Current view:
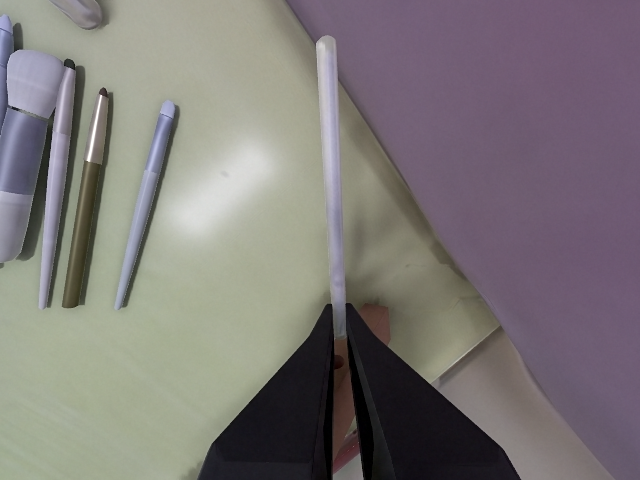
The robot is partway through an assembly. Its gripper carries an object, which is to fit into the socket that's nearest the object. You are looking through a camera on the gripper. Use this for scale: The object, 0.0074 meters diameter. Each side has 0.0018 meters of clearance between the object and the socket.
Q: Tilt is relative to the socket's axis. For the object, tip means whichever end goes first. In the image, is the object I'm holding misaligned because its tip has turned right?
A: No
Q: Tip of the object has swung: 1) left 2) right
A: 1
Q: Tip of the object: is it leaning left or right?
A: Left.
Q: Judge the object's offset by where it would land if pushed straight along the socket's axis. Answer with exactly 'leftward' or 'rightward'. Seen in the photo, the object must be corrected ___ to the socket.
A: leftward
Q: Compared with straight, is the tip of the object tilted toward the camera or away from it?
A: The tip is tilted 7° away from the camera.
